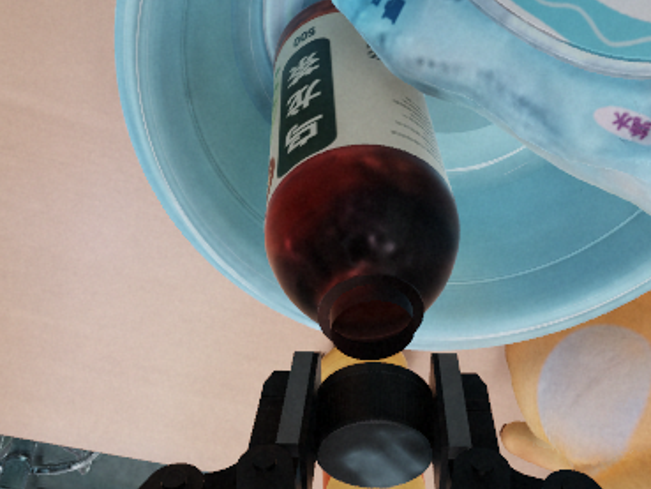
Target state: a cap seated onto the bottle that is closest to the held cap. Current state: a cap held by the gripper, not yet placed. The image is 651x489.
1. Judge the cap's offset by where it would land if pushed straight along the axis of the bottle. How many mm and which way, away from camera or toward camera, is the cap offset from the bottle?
1.8 mm toward the camera.
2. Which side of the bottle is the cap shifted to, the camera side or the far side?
The camera side, 1.8 mm.
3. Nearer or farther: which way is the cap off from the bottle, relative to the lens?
Nearer
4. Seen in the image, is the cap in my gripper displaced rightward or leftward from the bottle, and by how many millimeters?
Leftward, 1.7 mm
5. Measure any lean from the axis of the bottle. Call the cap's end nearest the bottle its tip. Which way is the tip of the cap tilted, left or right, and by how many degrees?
Right, 5 degrees
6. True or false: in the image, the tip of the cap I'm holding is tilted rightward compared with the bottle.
True
